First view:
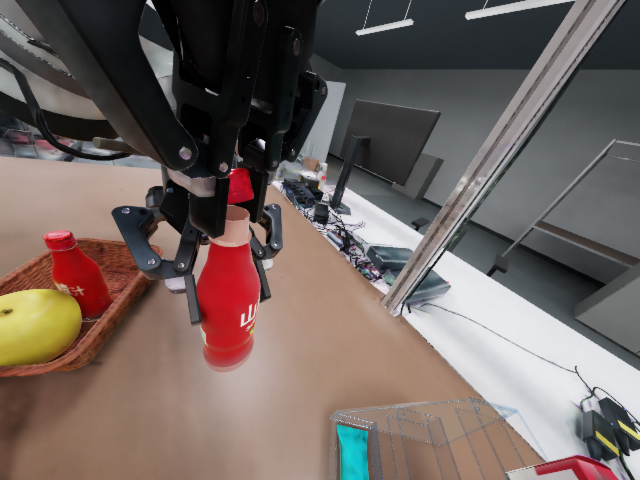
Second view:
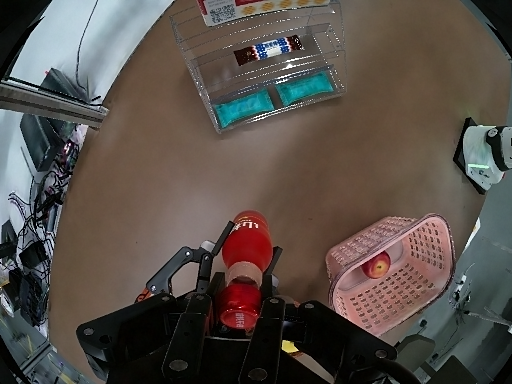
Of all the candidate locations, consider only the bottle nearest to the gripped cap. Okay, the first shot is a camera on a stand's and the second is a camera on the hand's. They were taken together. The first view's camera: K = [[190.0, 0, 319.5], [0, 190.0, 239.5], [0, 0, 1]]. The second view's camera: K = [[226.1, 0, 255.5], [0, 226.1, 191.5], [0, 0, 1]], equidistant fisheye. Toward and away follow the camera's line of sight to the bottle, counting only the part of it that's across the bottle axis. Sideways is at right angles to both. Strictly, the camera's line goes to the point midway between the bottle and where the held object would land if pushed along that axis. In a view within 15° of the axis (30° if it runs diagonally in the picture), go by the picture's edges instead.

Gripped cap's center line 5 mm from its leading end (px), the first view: (230, 192)

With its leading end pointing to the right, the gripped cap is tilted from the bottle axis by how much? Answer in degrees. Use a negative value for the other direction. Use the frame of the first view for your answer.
14

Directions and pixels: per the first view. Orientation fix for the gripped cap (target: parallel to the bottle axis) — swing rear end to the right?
Yes
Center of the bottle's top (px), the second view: (242, 289)
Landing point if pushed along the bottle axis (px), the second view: (242, 289)
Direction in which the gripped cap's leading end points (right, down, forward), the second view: [0.02, -0.45, 0.89]
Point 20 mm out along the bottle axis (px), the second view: (240, 305)
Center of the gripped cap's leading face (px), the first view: (231, 200)
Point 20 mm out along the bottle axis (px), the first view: (232, 184)
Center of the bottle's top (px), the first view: (231, 212)
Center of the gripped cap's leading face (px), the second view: (241, 296)
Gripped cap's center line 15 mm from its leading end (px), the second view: (240, 314)
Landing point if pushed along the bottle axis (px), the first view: (231, 212)

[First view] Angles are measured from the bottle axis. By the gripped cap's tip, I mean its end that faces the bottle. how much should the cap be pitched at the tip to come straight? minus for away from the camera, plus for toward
-15°
